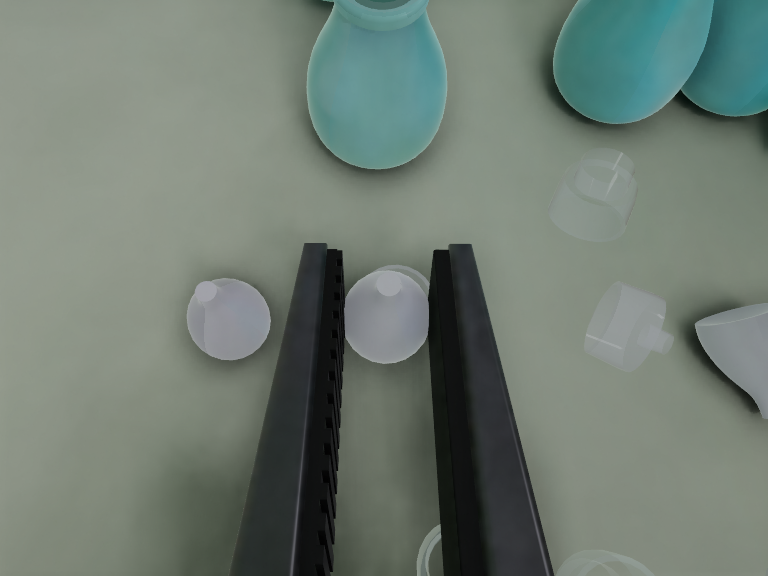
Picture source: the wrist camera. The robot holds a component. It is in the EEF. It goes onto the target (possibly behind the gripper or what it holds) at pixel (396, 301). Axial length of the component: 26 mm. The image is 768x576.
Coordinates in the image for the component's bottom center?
(385, 321)
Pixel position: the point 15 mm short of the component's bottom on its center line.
(387, 301)
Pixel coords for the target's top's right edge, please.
(435, 308)
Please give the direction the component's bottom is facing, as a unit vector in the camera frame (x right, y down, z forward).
[-0.02, 0.32, 0.95]
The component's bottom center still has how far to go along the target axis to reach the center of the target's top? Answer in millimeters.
7 mm
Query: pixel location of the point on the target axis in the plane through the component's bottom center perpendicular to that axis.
(398, 292)
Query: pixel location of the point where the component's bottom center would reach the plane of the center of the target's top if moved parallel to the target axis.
(384, 328)
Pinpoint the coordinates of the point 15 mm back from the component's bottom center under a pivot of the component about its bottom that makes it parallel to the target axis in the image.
(388, 301)
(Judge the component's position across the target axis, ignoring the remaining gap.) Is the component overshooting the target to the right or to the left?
left
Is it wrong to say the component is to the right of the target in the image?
Yes
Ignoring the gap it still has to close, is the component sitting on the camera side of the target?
Yes
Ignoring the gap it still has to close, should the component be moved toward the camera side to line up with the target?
No
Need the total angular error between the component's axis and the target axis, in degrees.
0.8
